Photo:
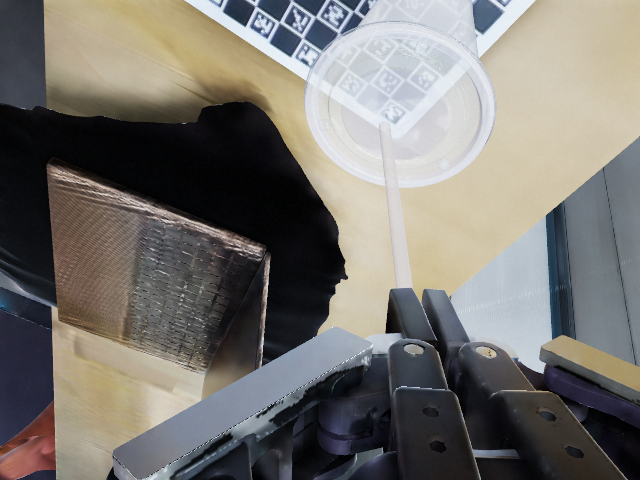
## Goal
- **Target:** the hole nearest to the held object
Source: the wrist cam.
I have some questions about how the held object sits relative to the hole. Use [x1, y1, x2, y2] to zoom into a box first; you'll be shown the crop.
[350, 80, 450, 180]
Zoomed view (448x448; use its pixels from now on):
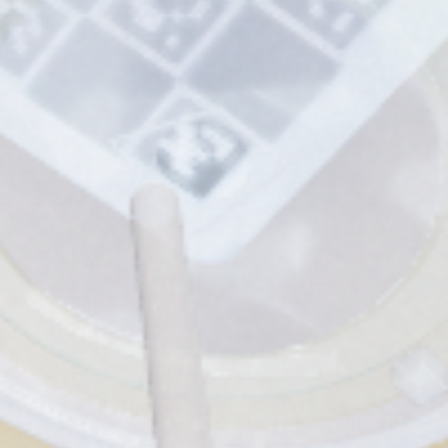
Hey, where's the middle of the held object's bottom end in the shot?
(154, 204)
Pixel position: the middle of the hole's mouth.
(192, 172)
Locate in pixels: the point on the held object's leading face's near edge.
(159, 181)
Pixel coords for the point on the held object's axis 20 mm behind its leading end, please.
(165, 294)
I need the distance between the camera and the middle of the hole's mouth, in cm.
29.2 cm
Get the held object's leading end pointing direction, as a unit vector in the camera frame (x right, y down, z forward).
[0.03, -0.66, 0.75]
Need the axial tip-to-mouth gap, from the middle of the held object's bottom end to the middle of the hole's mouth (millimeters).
6
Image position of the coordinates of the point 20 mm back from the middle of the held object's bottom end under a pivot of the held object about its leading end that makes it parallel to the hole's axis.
(127, 310)
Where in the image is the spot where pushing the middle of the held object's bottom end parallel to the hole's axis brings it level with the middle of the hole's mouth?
(162, 173)
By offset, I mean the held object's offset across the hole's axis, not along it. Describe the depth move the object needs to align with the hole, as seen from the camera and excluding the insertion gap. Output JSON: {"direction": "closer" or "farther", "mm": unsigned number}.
{"direction": "closer", "mm": 1}
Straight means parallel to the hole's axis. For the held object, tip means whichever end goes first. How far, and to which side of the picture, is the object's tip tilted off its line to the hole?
11° to the left
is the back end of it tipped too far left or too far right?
right
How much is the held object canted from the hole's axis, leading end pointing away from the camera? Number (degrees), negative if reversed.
9
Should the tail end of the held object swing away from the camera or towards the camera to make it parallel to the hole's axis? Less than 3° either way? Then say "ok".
Away
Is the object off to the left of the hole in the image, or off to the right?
It's off to the left.
